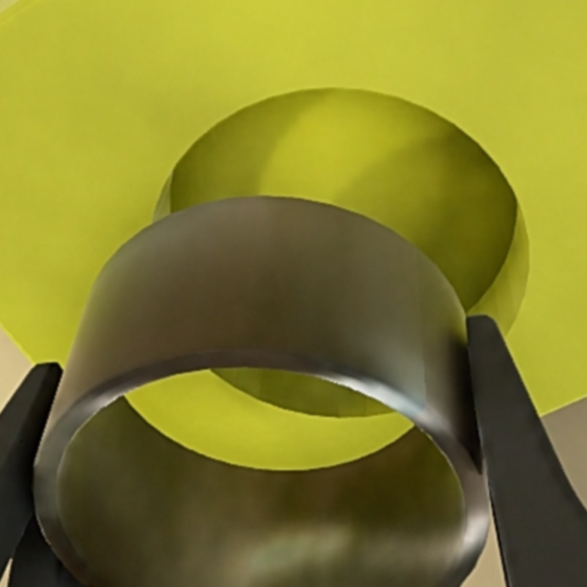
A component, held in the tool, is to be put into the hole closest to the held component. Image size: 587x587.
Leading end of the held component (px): (274, 352)
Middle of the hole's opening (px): (336, 265)
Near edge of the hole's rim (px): (360, 88)
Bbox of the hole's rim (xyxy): [149, 88, 529, 417]
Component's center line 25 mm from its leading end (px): (260, 491)
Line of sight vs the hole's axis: 30°
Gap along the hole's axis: 16.2 mm
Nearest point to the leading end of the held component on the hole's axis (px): (331, 322)
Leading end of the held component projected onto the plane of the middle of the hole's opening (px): (284, 293)
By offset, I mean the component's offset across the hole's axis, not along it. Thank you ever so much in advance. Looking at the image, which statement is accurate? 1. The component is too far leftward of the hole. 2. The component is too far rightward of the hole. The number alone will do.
1
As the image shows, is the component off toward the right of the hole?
No
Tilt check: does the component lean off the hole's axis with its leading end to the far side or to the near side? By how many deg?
Near side, 8°
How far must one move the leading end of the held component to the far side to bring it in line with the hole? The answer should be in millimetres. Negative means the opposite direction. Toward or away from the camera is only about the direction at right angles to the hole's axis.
-6.3
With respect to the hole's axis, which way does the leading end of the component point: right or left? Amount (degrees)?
Left, 2°
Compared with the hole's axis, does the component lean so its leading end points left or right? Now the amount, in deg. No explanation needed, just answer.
Left, 2°
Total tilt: 8°
